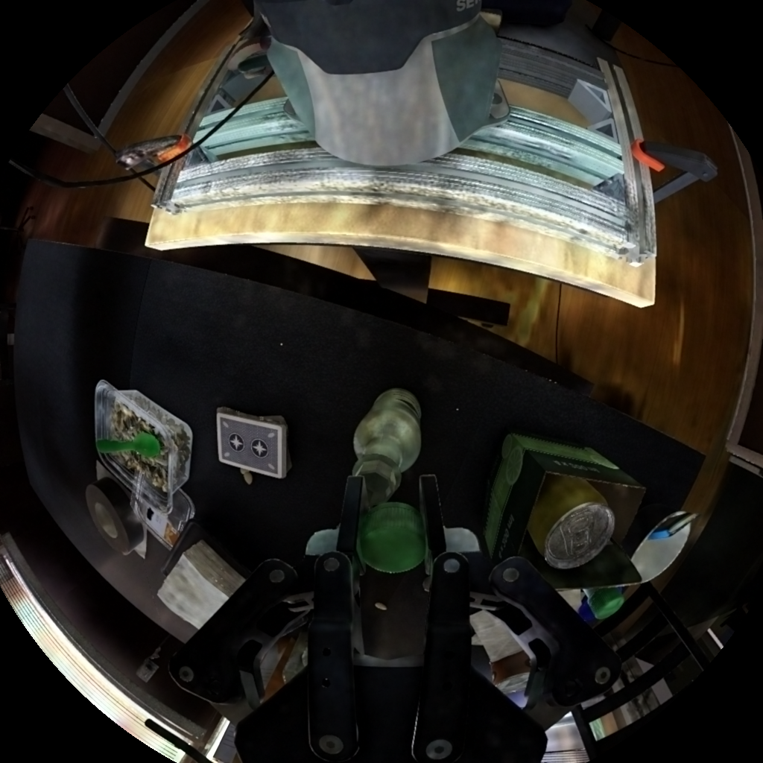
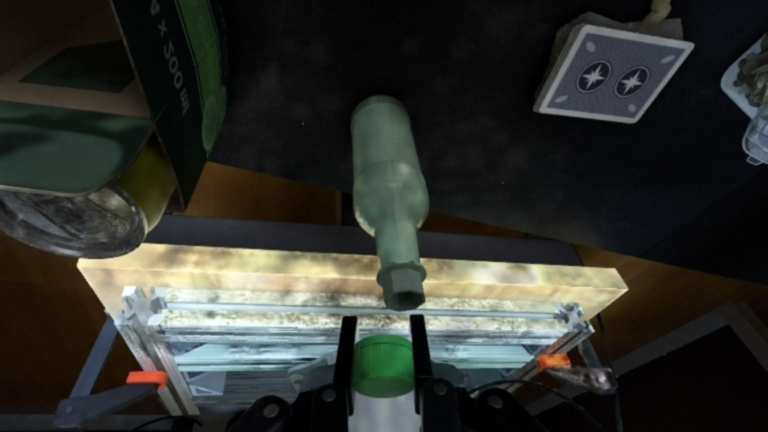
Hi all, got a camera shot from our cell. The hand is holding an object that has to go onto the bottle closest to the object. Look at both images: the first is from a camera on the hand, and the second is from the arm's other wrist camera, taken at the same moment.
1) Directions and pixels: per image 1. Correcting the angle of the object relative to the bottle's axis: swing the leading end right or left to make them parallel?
right

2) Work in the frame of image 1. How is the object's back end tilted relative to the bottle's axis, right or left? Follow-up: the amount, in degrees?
right, 4°
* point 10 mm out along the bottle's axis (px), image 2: [407, 320]

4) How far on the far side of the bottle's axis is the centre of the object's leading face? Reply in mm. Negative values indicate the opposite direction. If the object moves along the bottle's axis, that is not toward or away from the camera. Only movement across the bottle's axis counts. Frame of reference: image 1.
+2
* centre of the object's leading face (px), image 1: [393, 527]
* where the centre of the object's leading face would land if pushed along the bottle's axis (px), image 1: [398, 497]
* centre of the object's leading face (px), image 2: [383, 349]

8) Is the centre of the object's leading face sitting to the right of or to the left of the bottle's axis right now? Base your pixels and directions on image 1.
right
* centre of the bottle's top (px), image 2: [405, 301]
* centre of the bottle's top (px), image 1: [372, 488]
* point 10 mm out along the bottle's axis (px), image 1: [369, 498]
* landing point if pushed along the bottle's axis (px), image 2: [379, 297]
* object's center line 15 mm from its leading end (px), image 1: [392, 550]
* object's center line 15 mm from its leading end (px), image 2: [384, 385]

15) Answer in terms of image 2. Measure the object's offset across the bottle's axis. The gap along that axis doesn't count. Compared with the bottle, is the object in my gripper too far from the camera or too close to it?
It's too close to the camera.

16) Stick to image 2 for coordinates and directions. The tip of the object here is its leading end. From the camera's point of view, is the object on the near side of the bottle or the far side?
The near side.
